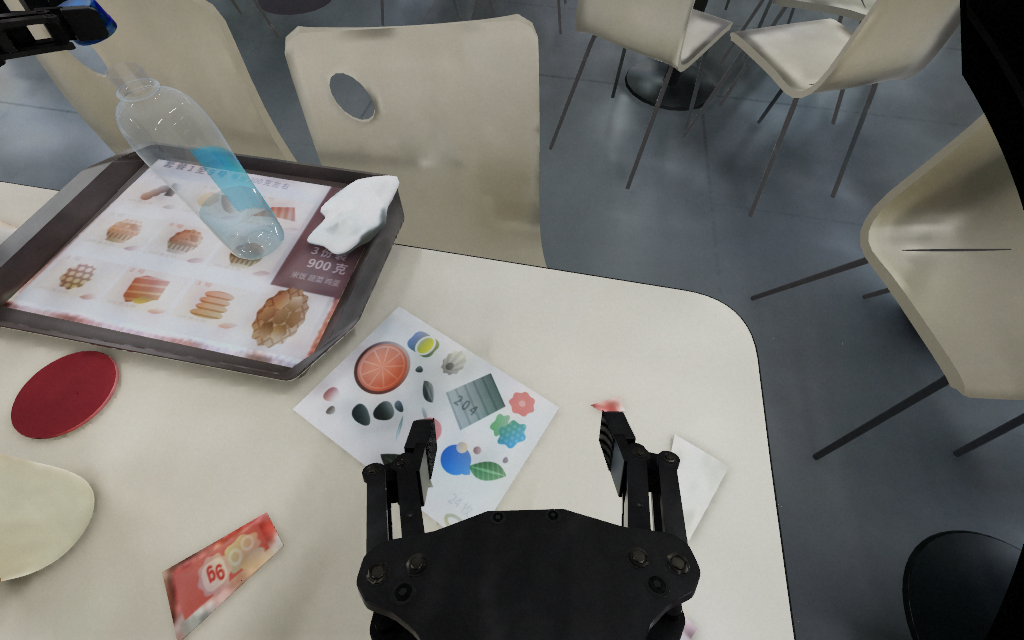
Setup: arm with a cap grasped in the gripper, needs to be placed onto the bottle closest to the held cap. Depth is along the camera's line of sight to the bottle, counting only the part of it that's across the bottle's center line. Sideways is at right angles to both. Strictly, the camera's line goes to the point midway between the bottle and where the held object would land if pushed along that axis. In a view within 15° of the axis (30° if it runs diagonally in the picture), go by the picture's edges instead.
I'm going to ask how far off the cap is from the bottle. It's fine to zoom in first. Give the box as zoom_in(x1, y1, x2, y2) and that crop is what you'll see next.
zoom_in(60, 0, 180, 120)
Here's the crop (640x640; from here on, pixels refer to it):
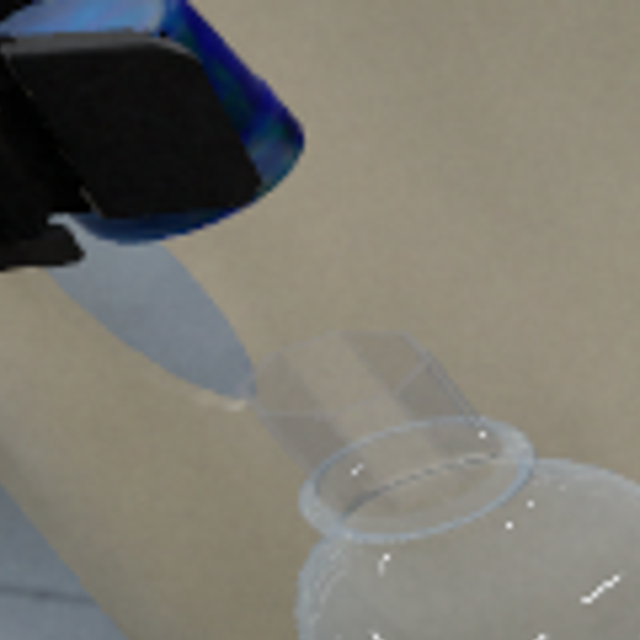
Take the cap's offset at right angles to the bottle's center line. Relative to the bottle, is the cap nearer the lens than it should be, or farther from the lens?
Farther
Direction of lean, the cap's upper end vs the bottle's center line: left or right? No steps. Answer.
left
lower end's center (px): [194, 177]
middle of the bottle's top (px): [335, 372]
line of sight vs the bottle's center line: 68.8 degrees
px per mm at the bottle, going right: 7.6
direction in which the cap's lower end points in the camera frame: [0.08, 0.43, 0.90]
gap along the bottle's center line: 23 mm
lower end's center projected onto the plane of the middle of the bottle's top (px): [331, 350]
